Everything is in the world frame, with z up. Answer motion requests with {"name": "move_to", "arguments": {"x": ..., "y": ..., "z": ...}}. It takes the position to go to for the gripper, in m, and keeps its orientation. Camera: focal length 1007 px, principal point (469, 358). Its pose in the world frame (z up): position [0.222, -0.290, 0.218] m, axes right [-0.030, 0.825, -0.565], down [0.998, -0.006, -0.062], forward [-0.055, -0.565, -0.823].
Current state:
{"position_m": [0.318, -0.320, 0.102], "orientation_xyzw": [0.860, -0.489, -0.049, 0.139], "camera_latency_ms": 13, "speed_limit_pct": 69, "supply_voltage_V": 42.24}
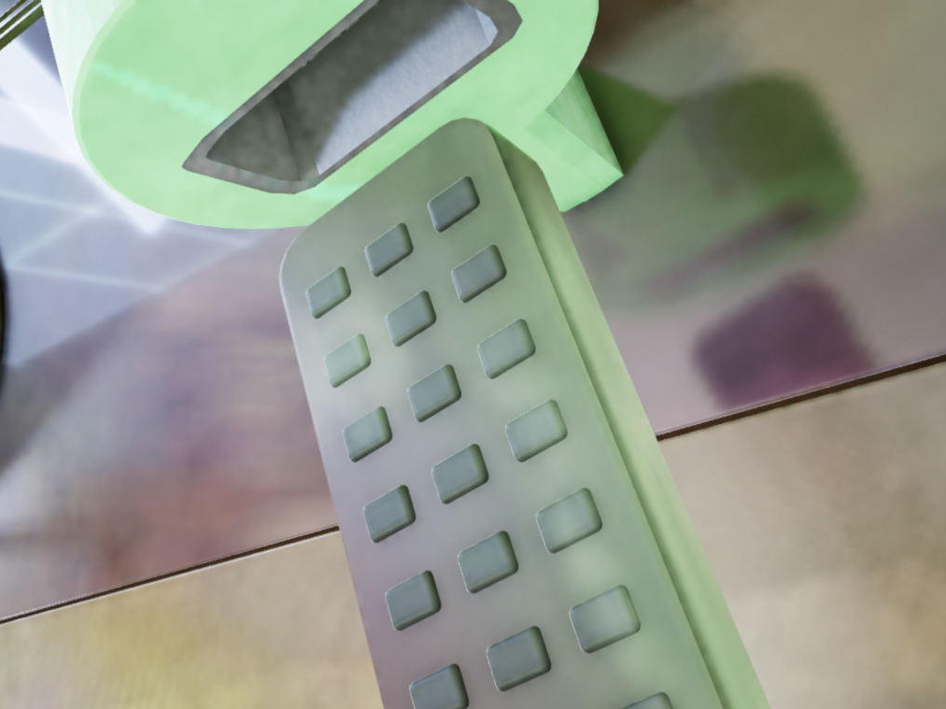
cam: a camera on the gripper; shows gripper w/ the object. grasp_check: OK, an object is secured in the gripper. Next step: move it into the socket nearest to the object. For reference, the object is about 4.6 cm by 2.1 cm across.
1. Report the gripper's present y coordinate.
-0.320 m

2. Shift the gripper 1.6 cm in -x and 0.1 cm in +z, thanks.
{"name": "move_to", "arguments": {"x": 0.302, "y": -0.320, "z": 0.103}}
